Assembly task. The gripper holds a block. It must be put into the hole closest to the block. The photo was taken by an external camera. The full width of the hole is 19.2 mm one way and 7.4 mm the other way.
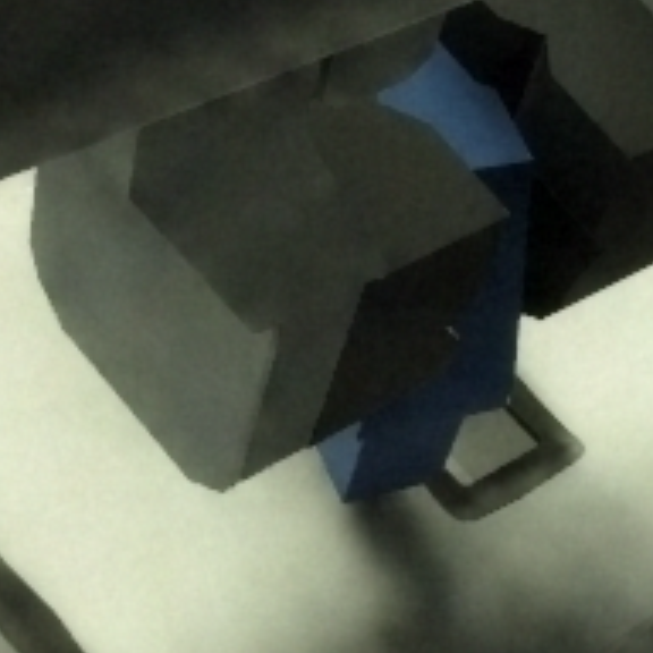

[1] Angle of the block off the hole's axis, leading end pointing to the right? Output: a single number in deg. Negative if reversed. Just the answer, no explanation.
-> -2

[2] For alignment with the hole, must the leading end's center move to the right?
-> Yes

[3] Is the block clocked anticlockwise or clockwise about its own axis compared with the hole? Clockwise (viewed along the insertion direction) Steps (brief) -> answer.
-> Across its leading end, its midline runs from (287, 386) to (384, 365)
Matched to the hole, that would run from (295, 397) to (377, 355)
So it's rolled about 16° clockwise
=> Clockwise

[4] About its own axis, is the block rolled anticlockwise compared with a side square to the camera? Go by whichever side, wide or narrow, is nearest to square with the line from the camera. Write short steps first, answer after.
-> Across its leading end, its midline runs from (287, 386) to (384, 365)
Square to the camera, that would run from (285, 360) to (387, 391)
So it's rolled about 35° anticlockwise
=> Yes

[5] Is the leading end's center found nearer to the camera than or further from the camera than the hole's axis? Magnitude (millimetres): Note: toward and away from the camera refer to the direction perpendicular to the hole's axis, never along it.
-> Nearer, 5.7 mm

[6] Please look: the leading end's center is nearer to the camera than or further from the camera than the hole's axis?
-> Nearer

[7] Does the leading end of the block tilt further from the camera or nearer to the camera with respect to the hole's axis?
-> Further

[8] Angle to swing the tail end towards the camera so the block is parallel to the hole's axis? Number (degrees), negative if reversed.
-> -4
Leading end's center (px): (336, 375)
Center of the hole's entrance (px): (413, 369)
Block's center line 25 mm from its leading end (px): (419, 116)
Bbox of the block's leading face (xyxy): [236, 256, 439, 504]
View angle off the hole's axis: 41°
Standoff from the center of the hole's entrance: 4.0 mm
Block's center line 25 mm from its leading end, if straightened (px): (407, 90)
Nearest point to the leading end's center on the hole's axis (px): (424, 332)
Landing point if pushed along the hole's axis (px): (327, 414)
